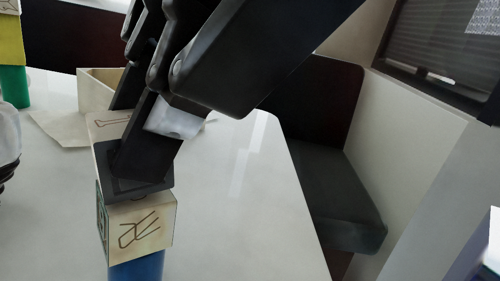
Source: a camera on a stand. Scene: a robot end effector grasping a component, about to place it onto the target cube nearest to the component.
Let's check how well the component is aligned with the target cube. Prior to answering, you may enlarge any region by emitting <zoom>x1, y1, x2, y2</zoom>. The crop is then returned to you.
<zoom>50, 100, 210, 260</zoom>
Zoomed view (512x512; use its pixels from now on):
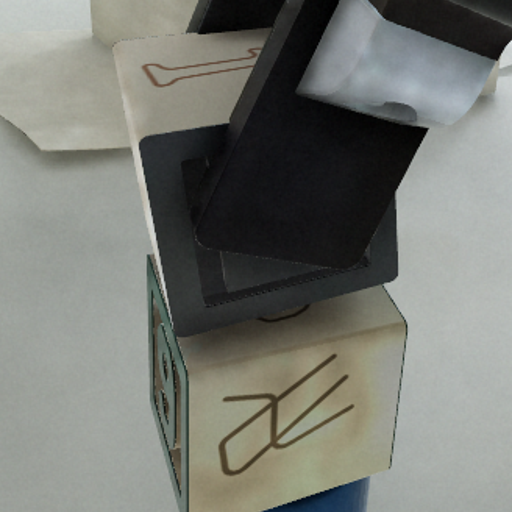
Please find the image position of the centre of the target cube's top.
(276, 286)
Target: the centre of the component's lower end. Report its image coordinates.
(269, 249)
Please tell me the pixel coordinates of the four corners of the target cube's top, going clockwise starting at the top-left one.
(145, 251), (344, 219), (410, 322), (184, 376)
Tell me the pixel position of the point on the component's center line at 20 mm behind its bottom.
(256, 135)
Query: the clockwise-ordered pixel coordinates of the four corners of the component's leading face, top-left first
(145, 220), (340, 180), (399, 280), (175, 340)
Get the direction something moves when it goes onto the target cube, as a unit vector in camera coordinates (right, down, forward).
[-0.20, 0.89, 0.41]
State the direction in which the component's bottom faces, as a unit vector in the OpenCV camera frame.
[-0.11, 0.88, 0.47]
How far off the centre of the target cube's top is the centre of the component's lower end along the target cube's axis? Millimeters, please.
3.6 mm
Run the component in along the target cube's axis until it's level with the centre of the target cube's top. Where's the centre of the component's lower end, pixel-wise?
(269, 268)
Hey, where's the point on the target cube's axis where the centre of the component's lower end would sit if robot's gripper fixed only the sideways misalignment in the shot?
(276, 267)
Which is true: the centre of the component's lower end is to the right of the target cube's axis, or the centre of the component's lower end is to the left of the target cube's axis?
left
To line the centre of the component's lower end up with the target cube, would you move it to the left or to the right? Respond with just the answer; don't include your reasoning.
right
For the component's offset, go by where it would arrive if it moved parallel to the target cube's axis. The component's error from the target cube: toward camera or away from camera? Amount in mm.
Away from camera, 4.7 mm.
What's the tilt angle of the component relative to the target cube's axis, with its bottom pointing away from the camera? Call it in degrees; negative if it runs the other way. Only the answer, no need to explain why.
1.4
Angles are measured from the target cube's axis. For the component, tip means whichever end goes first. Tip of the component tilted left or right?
Right
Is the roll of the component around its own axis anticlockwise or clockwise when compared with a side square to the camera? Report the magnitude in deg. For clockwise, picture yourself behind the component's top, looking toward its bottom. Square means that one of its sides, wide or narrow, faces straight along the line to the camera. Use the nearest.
8.9° anticlockwise
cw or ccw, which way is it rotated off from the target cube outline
cw
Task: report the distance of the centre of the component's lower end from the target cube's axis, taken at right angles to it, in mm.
4.9
